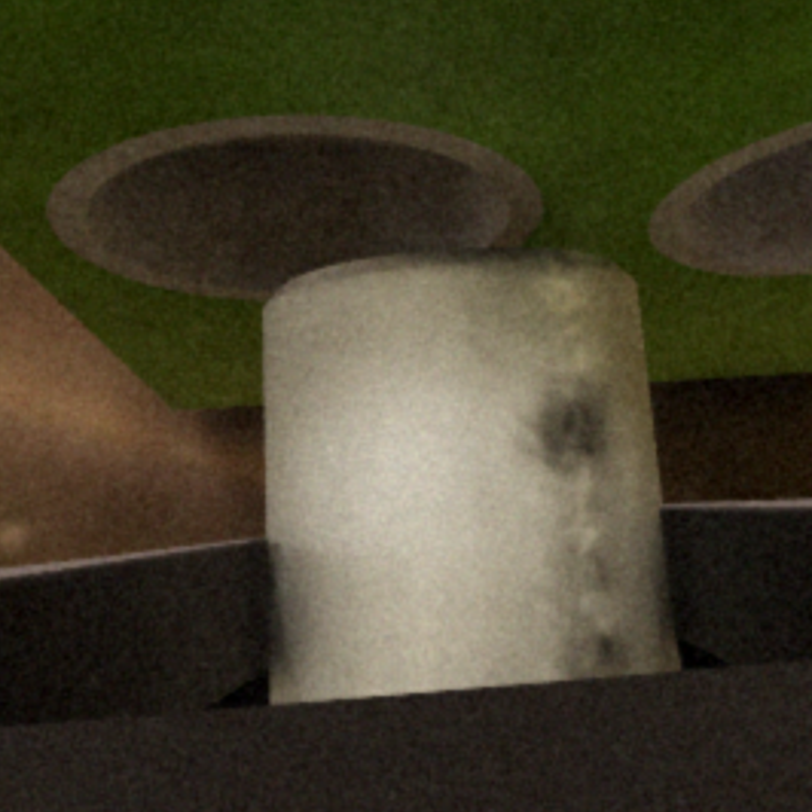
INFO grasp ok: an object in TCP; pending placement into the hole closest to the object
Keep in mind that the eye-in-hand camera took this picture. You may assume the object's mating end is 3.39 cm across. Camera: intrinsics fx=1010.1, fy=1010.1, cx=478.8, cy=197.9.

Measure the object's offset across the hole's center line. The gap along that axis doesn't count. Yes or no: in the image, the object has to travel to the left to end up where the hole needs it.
Yes
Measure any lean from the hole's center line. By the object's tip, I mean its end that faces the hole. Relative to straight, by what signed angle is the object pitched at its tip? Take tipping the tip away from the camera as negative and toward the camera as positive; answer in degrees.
+8°
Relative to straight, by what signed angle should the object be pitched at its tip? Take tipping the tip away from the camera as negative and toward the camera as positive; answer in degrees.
-8°
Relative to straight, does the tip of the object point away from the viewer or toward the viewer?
toward
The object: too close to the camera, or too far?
Too far
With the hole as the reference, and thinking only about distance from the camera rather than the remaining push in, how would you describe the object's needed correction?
Closer to the camera
